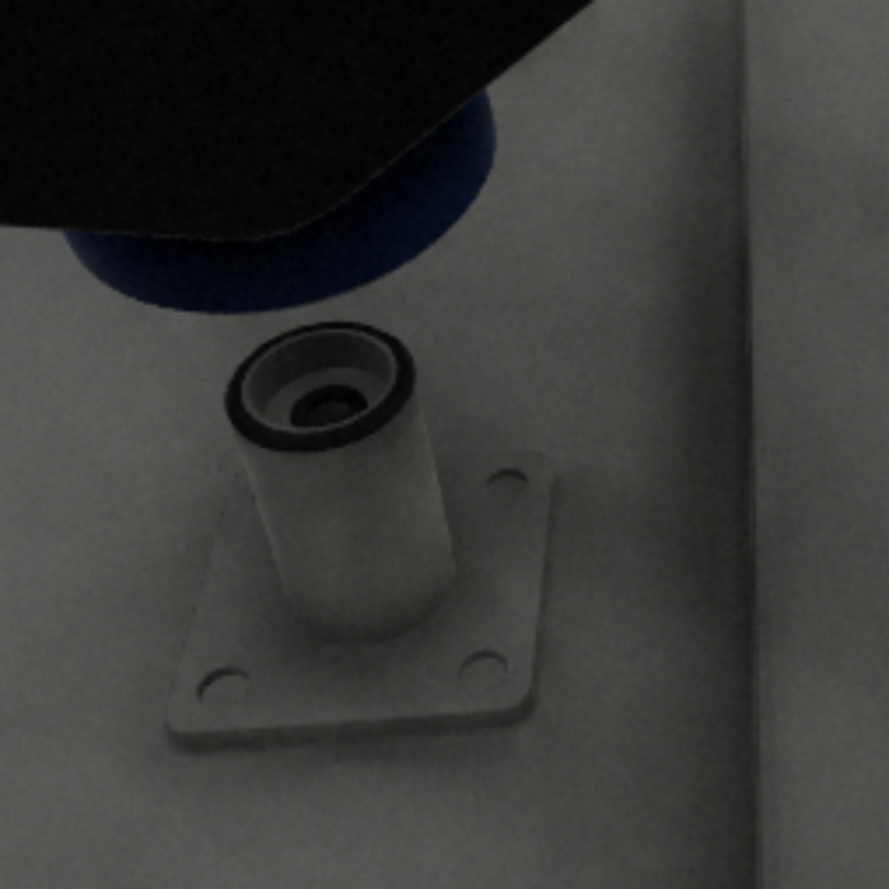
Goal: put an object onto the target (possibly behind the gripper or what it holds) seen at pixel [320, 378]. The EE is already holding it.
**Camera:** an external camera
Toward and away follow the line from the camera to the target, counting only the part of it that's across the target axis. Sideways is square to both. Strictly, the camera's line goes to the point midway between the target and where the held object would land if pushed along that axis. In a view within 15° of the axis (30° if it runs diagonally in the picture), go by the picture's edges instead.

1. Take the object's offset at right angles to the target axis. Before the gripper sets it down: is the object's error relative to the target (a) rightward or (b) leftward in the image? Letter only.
a

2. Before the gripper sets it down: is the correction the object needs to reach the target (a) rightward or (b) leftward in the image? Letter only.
b

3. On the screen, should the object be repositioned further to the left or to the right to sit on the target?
It should be repositioned further to the left.

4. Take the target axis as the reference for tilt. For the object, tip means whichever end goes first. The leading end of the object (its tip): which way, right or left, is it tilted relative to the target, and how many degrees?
Right, 5°

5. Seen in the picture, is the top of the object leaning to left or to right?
left

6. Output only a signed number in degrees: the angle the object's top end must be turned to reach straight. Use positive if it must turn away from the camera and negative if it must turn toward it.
3

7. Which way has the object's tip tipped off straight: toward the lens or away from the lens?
Away from the lens, by 3°.

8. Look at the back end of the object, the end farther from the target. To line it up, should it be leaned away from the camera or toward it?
Away

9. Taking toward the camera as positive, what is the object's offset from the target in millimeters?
11 mm

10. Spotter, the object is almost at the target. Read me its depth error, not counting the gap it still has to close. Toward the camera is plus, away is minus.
+11 mm
